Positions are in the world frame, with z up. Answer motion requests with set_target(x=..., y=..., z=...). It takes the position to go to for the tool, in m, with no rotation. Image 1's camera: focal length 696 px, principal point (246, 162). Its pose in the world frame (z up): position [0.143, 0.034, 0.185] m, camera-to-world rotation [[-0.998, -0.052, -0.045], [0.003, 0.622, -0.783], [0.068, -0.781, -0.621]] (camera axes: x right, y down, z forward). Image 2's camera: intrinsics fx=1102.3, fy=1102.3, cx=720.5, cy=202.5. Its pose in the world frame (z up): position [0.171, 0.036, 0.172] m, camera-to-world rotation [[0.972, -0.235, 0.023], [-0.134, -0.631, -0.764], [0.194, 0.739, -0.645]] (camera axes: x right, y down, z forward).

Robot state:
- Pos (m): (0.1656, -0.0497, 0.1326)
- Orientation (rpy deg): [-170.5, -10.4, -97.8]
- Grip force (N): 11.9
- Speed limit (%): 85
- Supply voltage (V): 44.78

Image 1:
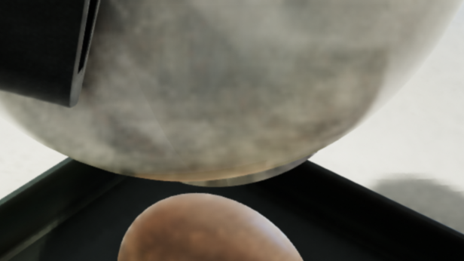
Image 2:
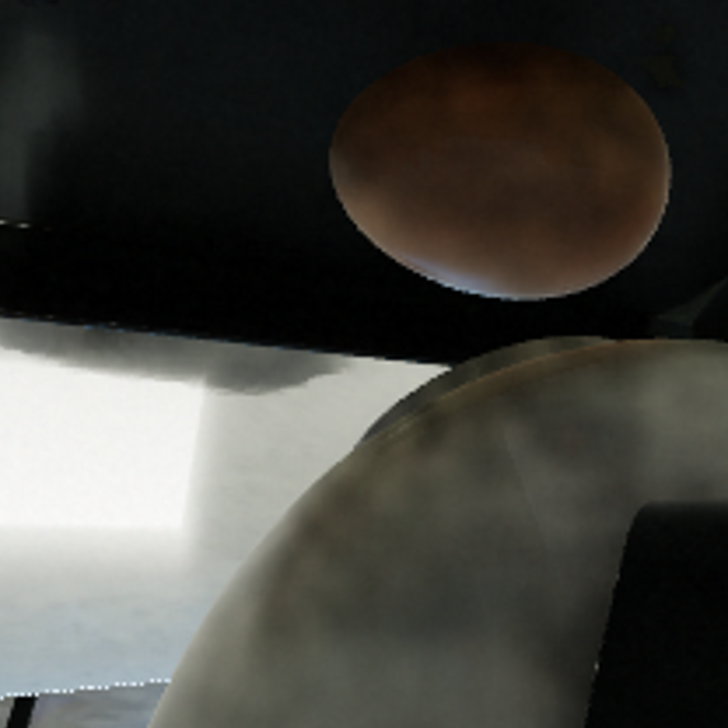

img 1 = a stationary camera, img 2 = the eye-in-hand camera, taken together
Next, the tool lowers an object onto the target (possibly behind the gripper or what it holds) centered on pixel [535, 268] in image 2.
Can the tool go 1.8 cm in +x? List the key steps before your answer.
Now at (0.1656, -0.0497, 0.1326)
Move by (0.0180, 0.0000, 0.0000)
x: 0.1656 + 0.0180 = 0.1836
y: -0.0497 + 0.0000 = -0.0497
z: 0.1326 + 0.0000 = 0.1326
=> set_target(x=0.1836, y=-0.0497, z=0.1326)
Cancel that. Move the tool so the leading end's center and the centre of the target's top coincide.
set_target(x=0.1720, y=-0.0503, z=0.1028)
